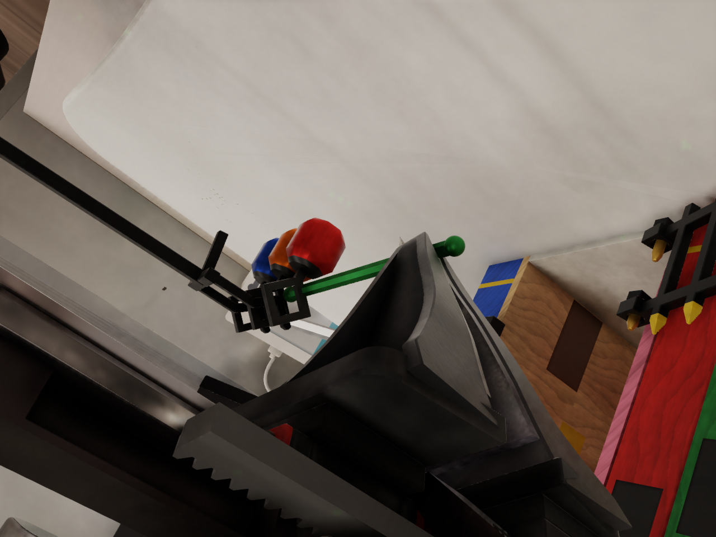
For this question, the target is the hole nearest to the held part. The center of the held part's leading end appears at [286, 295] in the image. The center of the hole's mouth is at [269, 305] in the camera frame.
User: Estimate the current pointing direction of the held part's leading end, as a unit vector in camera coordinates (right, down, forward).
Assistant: [-0.65, 0.20, 0.74]
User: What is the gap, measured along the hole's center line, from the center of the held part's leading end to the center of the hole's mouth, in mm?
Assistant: 5 mm
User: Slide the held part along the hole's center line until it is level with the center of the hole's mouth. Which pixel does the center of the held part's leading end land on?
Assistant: [280, 297]
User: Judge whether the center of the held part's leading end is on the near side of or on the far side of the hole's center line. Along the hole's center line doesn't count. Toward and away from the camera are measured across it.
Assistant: Far side
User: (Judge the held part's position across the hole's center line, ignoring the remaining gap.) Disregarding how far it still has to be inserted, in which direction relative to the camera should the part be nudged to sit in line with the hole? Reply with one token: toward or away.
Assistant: toward
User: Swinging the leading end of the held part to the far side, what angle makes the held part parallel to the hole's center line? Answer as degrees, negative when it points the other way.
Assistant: 13
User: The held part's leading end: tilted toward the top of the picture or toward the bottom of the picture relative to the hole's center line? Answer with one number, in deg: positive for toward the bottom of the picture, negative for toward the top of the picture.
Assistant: 0
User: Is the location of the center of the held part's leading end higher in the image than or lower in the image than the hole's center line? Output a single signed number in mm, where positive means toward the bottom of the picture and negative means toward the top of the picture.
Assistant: -2
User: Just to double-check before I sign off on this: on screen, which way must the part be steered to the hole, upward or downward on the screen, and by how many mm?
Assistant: Downward, 2 mm
